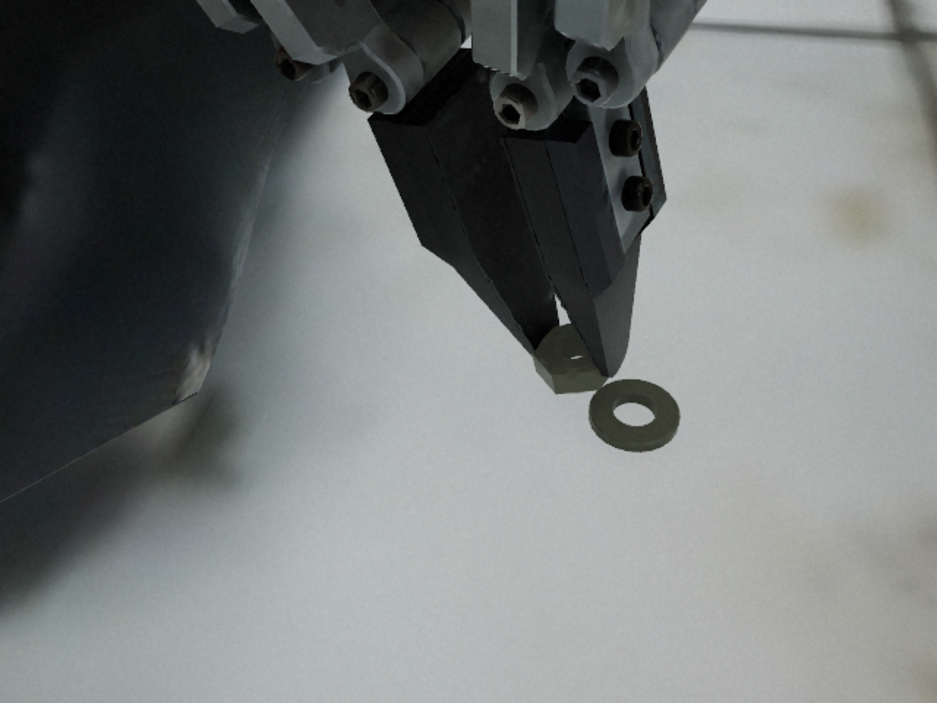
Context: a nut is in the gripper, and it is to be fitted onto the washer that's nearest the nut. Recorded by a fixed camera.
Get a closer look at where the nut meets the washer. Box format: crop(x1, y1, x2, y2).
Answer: crop(450, 260, 750, 560)
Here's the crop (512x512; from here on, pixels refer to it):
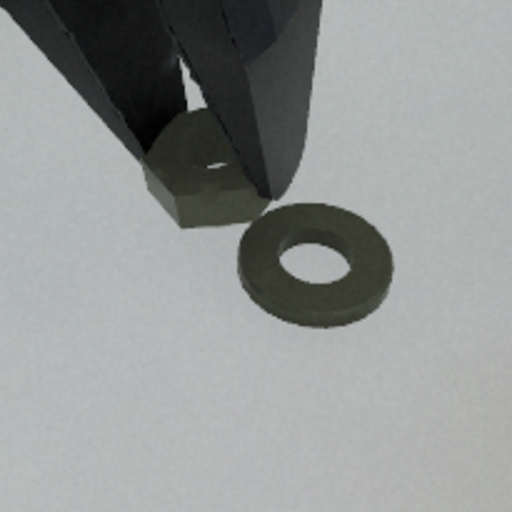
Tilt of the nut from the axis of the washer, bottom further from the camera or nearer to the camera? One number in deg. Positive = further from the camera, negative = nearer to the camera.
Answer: -2
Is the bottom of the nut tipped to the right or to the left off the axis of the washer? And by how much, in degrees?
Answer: 12° right
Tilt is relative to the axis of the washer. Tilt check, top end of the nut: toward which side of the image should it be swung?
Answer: Right
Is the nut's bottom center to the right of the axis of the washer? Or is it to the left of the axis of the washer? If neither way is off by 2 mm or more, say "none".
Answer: left
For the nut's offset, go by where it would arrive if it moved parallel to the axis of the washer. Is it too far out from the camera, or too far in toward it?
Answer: Too far out from the camera, 1.5 mm.
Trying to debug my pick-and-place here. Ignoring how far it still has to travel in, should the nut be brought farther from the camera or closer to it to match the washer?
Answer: Closer
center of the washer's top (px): (315, 255)
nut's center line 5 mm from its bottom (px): (213, 153)
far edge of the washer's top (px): (320, 200)
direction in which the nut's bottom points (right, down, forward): [0.23, 0.75, 0.63]
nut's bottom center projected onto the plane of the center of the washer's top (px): (216, 234)
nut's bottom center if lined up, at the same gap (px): (322, 208)
